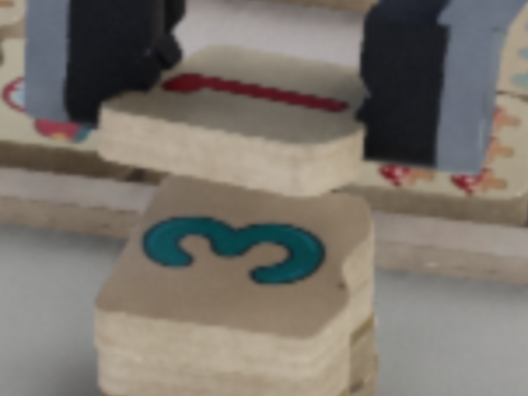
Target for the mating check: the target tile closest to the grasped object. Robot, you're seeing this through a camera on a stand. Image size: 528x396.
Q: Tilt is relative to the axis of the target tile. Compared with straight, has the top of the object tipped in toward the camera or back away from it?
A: It has tipped 10 degrees back away from the camera.

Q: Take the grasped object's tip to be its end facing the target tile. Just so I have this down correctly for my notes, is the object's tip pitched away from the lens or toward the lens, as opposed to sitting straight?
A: Toward

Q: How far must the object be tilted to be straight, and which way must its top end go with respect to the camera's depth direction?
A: 10 degrees, top end toward the camera

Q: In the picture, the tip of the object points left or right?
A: left

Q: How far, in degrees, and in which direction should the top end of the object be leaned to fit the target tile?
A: 2° to the left

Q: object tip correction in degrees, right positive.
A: 2

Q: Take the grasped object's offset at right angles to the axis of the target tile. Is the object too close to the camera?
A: No.

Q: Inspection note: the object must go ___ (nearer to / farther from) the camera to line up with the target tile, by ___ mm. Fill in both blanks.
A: Nearer to, 1.4 mm

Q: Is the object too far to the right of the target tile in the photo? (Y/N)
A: Y
